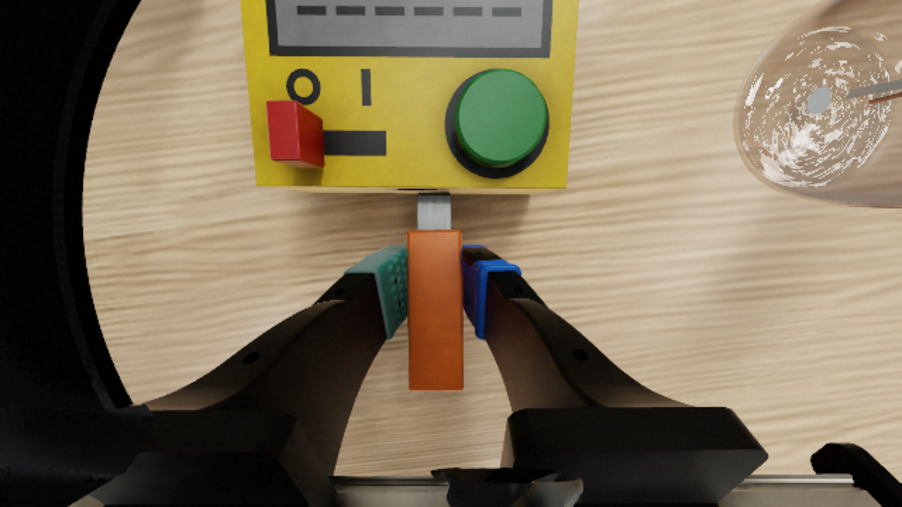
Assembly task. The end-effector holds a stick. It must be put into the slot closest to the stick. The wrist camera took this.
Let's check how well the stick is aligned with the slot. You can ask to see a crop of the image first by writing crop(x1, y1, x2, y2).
crop(350, 130, 530, 310)
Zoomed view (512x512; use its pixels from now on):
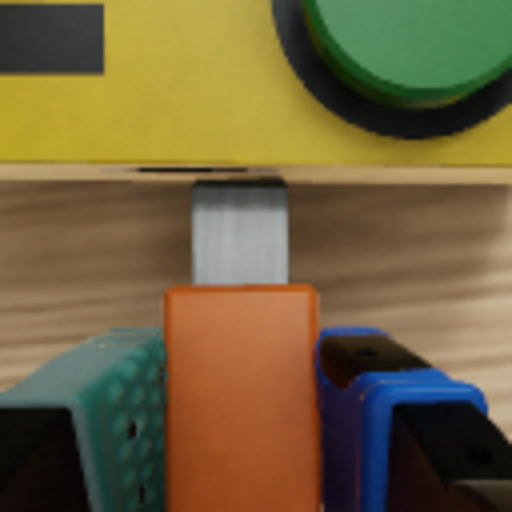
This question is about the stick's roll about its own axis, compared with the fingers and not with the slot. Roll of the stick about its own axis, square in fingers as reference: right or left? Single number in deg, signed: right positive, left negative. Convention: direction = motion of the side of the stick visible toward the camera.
0
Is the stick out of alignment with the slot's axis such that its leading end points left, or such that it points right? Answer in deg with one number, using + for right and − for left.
0
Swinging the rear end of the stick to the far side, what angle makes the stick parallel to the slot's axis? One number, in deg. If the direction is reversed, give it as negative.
10
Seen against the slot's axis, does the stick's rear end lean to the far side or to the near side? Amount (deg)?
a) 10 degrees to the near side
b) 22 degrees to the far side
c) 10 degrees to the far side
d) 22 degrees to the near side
a
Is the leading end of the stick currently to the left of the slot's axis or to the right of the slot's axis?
Right
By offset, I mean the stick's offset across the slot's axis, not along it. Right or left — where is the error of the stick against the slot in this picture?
Right
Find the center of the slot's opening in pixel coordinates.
(189,170)
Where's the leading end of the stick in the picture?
(240,180)
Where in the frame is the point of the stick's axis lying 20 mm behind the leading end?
(242,332)
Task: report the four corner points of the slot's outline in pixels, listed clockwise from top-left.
(129,168), (242,169), (245,172), (139,171)
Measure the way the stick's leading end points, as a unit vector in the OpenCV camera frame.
[-0.01, -1.00, 0.02]
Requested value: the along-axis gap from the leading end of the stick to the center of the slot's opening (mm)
1
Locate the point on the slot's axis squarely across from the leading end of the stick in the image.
(189,181)
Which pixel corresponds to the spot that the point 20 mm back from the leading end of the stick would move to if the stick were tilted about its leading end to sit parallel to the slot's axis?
(241,331)
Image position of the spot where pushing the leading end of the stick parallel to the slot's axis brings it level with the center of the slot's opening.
(240,169)
